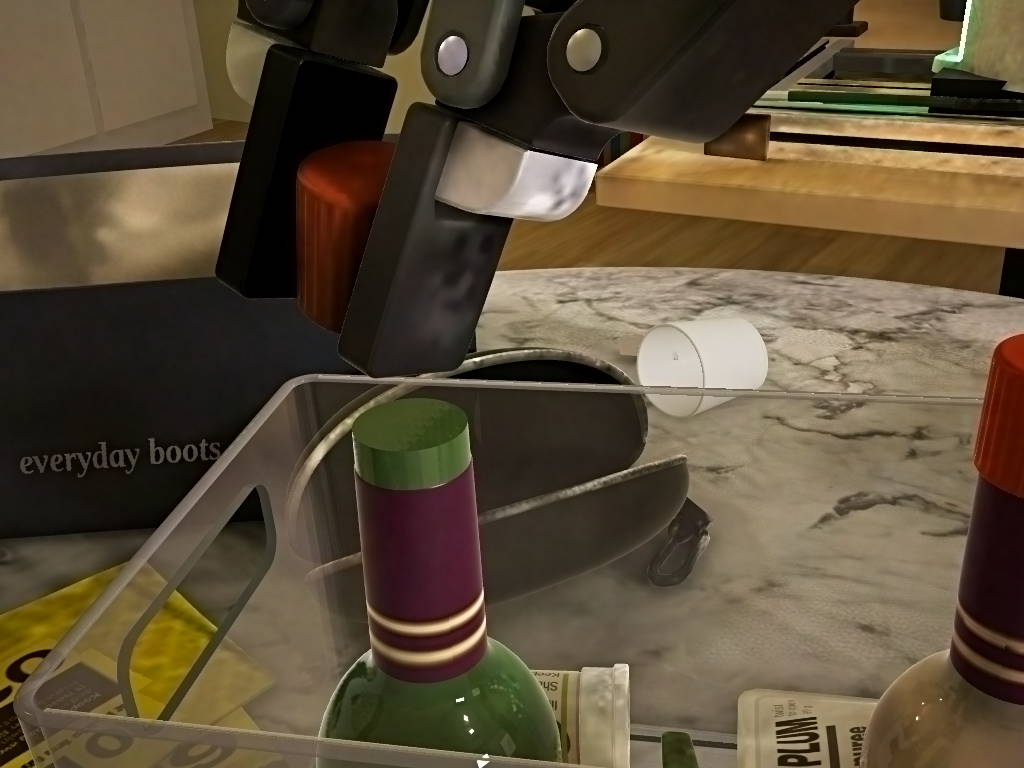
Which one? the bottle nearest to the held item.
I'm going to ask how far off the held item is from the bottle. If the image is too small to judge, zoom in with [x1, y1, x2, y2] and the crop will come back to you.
[60, 50, 660, 650]
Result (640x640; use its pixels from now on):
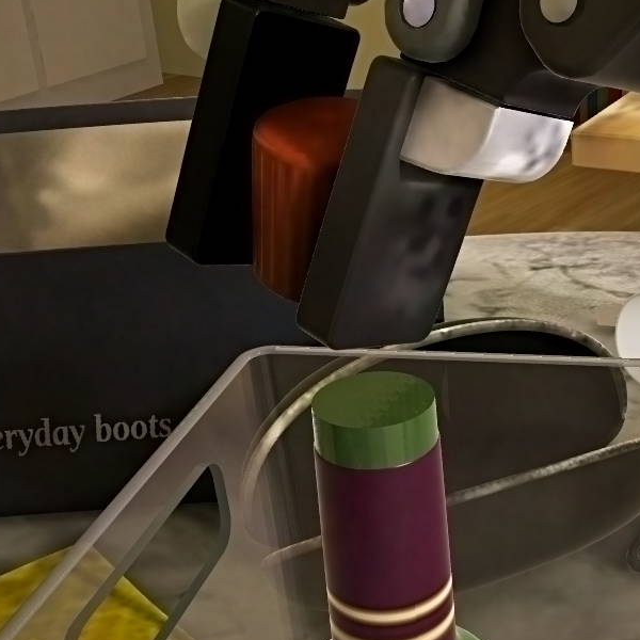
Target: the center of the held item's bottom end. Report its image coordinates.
(335, 266)
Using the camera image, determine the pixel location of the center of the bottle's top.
(373, 398)
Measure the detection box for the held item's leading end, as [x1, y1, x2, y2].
[252, 226, 416, 310]
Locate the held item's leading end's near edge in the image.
(337, 310)
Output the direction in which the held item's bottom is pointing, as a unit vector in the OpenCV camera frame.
[-0.10, 0.82, 0.56]
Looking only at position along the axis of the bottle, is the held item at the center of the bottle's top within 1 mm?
no
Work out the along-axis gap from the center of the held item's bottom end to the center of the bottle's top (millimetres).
27.8 mm
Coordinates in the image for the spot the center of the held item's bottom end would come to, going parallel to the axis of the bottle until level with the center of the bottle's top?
(352, 432)
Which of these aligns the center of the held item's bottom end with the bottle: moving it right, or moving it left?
right
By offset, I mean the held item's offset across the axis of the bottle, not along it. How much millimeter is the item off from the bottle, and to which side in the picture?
3.9 mm to the left
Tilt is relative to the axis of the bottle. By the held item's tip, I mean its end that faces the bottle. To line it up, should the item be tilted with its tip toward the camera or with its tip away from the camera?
Tilt it 10.5° with its tip toward the camera.
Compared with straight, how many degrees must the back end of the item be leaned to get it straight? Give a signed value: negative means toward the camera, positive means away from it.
+10.5°
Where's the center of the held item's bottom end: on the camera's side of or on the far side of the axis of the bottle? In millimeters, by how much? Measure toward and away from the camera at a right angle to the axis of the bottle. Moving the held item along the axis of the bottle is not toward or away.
camera's side, 11.3 mm
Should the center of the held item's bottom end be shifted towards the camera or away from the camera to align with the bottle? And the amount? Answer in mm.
away, 11.3 mm
